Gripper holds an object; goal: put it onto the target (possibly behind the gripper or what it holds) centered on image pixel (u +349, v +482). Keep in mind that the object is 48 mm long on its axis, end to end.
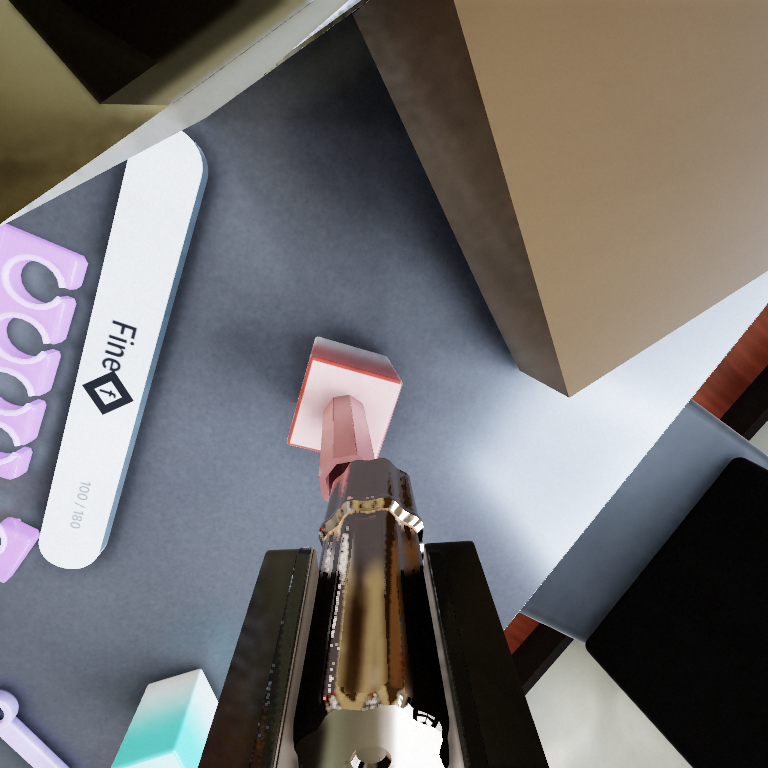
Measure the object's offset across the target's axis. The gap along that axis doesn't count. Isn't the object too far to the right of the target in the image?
Yes

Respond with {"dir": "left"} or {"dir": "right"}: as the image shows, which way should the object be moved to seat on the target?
{"dir": "left"}

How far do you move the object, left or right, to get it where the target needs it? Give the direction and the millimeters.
4.6 mm left

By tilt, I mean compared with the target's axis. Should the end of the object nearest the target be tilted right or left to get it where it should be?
left

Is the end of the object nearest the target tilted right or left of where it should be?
right

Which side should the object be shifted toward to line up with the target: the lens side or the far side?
the lens side

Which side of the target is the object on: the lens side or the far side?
the far side

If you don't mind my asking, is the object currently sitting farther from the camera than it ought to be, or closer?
farther
